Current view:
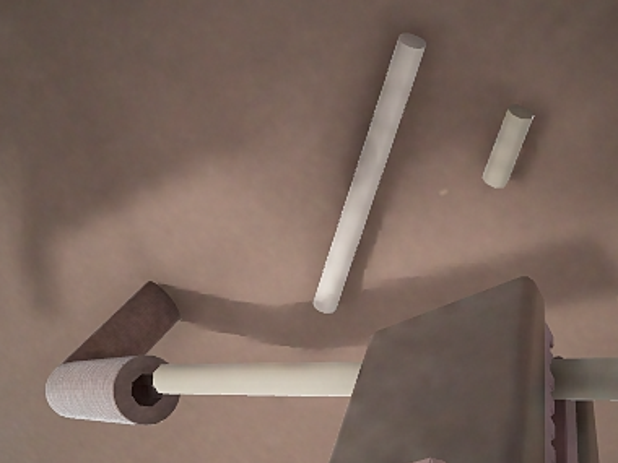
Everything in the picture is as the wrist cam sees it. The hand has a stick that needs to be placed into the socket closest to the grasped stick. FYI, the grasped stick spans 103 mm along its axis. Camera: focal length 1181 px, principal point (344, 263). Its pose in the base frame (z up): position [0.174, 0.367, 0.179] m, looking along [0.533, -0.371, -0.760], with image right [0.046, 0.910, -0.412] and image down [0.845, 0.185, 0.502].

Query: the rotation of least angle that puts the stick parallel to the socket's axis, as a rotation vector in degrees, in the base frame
[15, 4, 11]
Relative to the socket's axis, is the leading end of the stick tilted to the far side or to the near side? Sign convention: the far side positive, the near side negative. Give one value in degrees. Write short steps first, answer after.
Leading end at (164, 379)
50 mm back along its center line: (409, 379)
If it were straight, that would be at (291, 376)
The difference has a component of 127.2 px to the far side
At about 7.79 px/mm, that's 127.2 / 7.79 = 16.3 mm
Its rear end leans asin(16.3 / 50) = 19° that way, so its leading end points to the near side
Answer: -19
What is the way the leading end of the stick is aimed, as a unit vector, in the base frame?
[0.41, -0.88, -0.22]
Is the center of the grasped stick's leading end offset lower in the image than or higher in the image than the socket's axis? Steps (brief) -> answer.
Leading end at (164, 379), socket at (147, 390)
Gap along the axis ≈ 9.5 mm
Pushed straight in, it lands at (147, 379)
Its miss has a component of 10.5 px toward the top of the picture
Scale that way ≈ 6.38 px/mm
Offset = 10.5 / 6.38 = 1.6 mm
Answer: Higher
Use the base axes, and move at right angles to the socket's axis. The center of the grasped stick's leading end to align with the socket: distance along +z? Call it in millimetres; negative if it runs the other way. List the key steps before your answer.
Move toward the bottom of the picture ≈ 1.7 mm, along [0.79, 0.23, 0.57]
Move to the far side ≈ 0.0 mm, along [0.29, 0.67, -0.68]
z: 1.7 × 0.57 + 0.0 × -0.68 = 1.0 mm
Answer: 1.0
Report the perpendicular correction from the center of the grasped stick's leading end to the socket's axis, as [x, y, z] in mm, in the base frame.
[1.3, 0.4, 1.0]
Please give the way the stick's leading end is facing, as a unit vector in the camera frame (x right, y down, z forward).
[-0.69, 0.07, 0.72]
